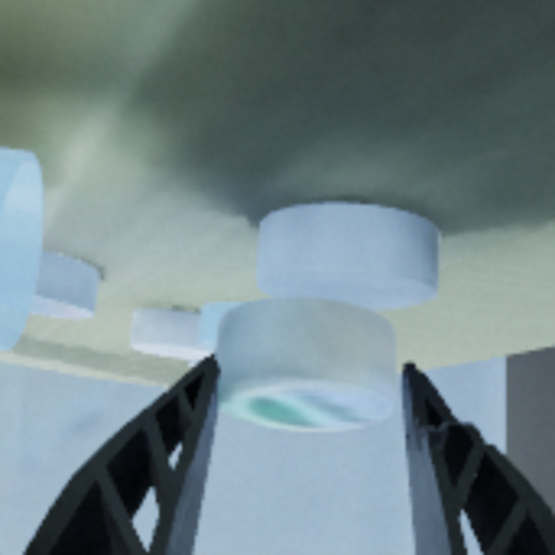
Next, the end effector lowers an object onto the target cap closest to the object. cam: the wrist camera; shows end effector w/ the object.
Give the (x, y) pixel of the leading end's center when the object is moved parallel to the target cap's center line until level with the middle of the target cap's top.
[309, 293]

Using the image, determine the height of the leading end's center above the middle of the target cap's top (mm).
7.6

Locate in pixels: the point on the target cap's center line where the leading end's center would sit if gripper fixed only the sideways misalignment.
[344, 335]

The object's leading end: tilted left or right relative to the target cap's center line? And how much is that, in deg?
1° left

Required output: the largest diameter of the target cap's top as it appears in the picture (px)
181

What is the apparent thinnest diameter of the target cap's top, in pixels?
36

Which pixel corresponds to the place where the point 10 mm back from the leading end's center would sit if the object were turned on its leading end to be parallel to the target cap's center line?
[303, 386]

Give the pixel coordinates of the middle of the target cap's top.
[346, 295]

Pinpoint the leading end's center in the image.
[307, 333]

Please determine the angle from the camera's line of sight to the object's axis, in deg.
68

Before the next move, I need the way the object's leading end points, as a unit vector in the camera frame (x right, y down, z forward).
[0.02, -0.78, 0.63]

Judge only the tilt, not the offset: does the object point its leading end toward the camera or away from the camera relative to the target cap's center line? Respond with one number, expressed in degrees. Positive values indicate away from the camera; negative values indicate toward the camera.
+14

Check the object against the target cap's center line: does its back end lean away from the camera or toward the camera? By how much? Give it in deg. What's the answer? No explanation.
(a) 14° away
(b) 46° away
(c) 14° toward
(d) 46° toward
c
